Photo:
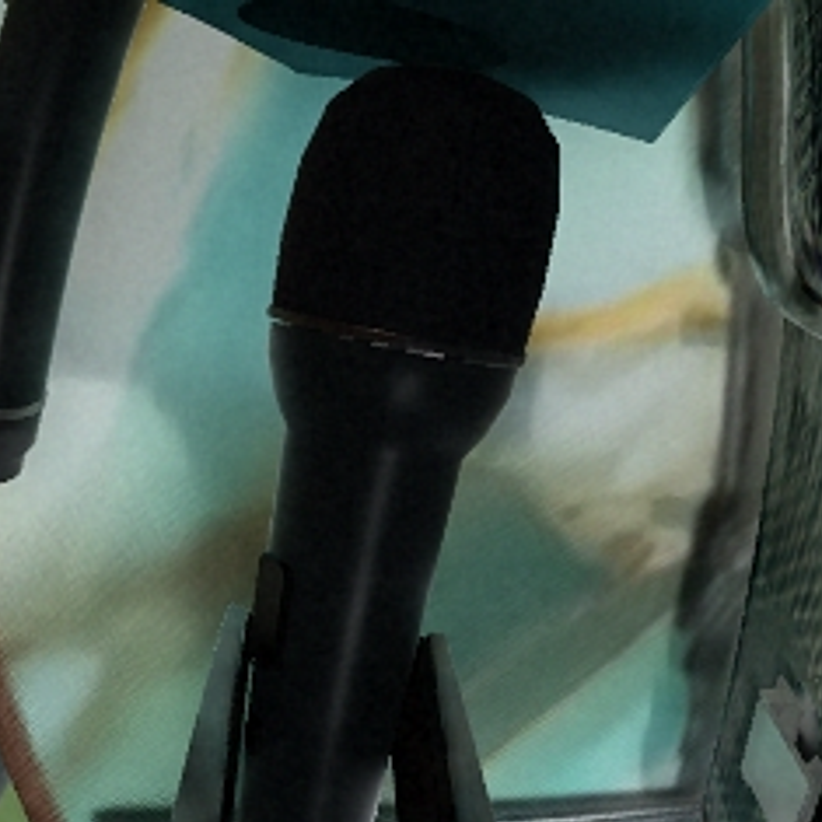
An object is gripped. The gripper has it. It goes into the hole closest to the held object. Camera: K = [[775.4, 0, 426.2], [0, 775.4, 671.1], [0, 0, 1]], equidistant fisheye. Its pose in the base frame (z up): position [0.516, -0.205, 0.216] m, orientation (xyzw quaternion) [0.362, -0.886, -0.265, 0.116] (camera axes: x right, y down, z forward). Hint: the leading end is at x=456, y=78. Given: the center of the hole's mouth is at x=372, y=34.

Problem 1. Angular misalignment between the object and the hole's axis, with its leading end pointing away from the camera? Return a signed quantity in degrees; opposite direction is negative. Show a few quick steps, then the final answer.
If it were straight, the object would be seen about 79° from end-on
It's seen about 75° from end-on
Its tail end leans 79 - 75 = 4° toward the camera, so its leading end points away from the camera
=> +4
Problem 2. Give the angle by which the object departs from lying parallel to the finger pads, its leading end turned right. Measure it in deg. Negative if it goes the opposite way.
0
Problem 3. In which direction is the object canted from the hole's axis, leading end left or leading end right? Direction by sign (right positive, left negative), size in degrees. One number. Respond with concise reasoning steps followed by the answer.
Leading end at x=456, y=78
50 mm back along its center line: x=398, y=327
If it were straight, that would be at x=398, y=325
The difference has a component of 1.2 px left
At about 5.28 px/mm, that's 1.2 / 5.28 = 0.2 mm
Its tail end leans asin(0.2 / 50) = 0° that way
=> 0
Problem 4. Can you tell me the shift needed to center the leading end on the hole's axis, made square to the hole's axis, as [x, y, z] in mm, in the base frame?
[14.0, 8.9, 0.4]
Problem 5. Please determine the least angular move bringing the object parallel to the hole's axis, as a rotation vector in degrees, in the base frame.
[-4, -2, 0]
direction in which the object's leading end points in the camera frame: [0.21, -0.86, -0.47]
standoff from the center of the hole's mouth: 5.6 mm
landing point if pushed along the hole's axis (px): x=463, y=51
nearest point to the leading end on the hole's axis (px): x=366, y=61
